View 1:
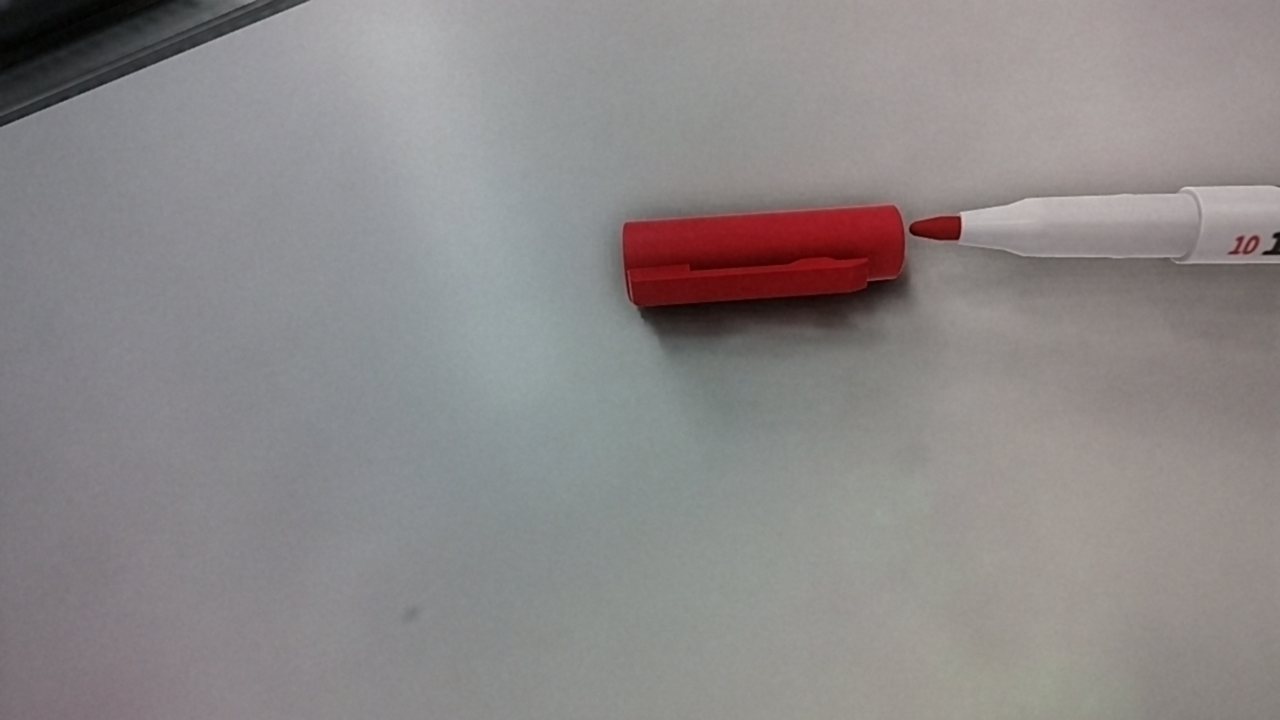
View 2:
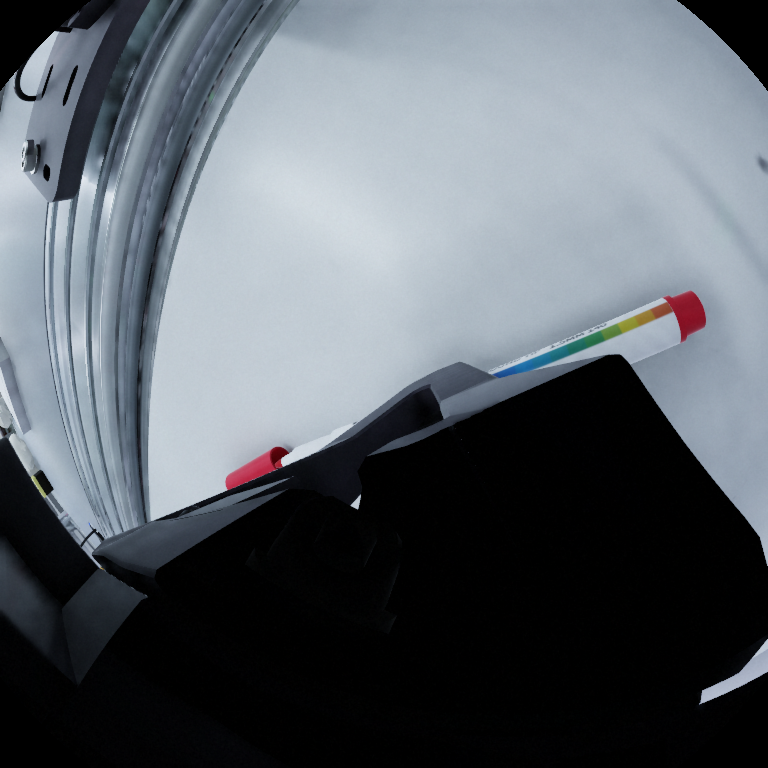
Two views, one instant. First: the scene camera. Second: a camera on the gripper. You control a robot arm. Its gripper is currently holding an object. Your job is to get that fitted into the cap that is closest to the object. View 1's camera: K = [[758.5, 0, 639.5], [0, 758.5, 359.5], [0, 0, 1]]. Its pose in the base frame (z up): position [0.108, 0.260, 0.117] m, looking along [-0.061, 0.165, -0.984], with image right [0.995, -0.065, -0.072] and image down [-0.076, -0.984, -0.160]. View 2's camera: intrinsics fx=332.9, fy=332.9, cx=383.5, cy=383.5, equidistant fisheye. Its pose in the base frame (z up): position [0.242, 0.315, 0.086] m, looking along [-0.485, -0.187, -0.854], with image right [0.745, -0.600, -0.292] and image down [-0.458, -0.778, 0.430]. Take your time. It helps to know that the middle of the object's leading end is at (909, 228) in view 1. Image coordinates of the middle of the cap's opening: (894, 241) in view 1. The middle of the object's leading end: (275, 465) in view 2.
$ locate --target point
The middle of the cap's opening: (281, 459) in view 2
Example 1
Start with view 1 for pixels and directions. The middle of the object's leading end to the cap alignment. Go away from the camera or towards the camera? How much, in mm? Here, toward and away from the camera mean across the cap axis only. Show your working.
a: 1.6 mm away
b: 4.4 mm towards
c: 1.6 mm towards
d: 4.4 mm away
View 1: leading end at (909, 228), cap at (894, 241)
View 2: leading end at (275, 465), cap at (281, 459)
Let g be the gap along the axis, d the offset away from view 1's camera, and s the offset downward in view 1
s ≈ -1.6 mm
In view 1 it looks 2.0 mm out along the axis: 0.96 g - 0.27 d = 2.0
In view 2 it looks -3.0 mm out along the axis: 0.64 g + 0.65 d + 0.41 s = -3.0
Solving: g = 0.8 mm, d = -4.4 mm
Answer: d

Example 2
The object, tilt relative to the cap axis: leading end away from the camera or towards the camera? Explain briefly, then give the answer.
Leading end at (909, 228)
30 mm back along its center line: (1139, 225)
If it were straight, that would be at (1126, 210)
The difference has a component of 14.5 px towards the camera
At about 4.37 px/mm, that's 14.5 / 4.37 = 3.3 mm
Its back end leans asin(3.3 / 30) = 6° that way, so its leading end points away from the camera
Answer: away

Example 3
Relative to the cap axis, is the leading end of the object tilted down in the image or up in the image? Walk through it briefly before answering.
Leading end at (909, 228)
30 mm back along its center line: (1139, 225)
If it were straight, that would be at (1126, 210)
The difference has a component of 16.0 px down in the image
At about 7.35 px/mm, that's 16.0 / 7.35 = 2.2 mm
Its back end leans asin(2.2 / 30) = 4° that way, so its leading end points up in the image
Answer: up
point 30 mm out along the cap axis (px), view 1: (1102, 224)
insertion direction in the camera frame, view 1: [-1.00, 0.07, 0.05]
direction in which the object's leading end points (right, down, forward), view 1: [-0.99, -0.01, 0.15]
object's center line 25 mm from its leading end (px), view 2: (318, 452)
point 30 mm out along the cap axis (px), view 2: (331, 430)
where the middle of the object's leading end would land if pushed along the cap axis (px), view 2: (274, 466)
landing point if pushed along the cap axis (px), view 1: (902, 229)

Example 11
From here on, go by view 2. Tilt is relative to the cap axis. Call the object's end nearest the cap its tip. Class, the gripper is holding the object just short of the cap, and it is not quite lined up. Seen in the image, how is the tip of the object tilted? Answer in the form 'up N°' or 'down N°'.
up 7°

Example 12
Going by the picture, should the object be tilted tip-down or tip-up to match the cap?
tip-down
